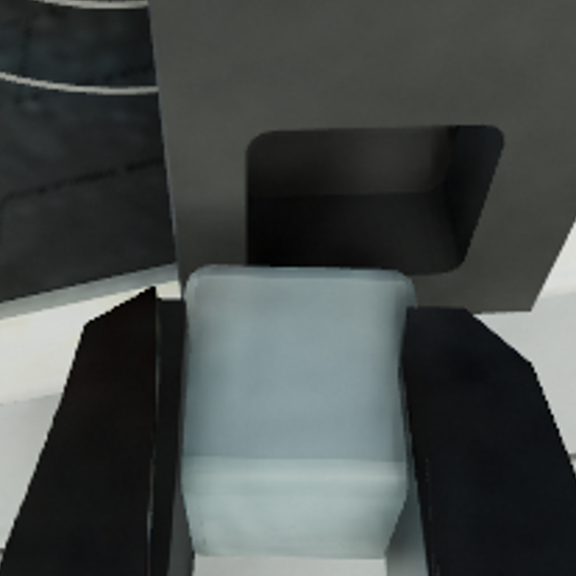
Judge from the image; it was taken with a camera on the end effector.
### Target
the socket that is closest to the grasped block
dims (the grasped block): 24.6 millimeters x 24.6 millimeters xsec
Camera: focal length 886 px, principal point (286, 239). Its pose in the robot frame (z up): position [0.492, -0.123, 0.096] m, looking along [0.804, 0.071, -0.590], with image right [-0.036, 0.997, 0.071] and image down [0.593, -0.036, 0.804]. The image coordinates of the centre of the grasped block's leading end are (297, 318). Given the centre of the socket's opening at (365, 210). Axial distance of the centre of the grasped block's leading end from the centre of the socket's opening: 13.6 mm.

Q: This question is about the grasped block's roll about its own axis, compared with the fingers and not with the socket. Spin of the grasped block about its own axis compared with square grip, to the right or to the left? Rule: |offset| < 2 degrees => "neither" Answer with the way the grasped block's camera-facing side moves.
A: neither
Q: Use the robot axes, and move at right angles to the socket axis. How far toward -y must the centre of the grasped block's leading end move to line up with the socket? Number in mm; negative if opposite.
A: -10
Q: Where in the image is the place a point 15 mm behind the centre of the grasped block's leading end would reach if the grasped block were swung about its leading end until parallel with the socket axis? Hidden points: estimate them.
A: (307, 437)
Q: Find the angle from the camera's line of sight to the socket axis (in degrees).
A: 53
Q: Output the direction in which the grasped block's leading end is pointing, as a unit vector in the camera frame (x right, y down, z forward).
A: [0.01, -0.81, 0.58]
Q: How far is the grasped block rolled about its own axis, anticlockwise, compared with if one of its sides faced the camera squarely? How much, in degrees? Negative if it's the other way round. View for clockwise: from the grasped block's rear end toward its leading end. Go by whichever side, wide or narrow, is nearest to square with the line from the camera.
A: -2
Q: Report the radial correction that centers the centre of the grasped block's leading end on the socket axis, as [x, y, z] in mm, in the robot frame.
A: [-2.5, 9.6, 0.0]
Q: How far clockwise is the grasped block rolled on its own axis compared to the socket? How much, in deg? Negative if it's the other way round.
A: 0
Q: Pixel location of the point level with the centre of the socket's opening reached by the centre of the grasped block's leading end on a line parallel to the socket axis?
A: (288, 225)
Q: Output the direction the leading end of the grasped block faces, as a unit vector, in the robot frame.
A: [-0.01, 0.08, -1.00]
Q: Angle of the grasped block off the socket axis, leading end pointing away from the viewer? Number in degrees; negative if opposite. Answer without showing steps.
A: 0
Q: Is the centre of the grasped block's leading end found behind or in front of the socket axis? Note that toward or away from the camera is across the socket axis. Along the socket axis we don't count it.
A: behind
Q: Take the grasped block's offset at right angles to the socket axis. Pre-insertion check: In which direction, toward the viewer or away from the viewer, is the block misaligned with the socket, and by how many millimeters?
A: Away from the viewer, 1 mm
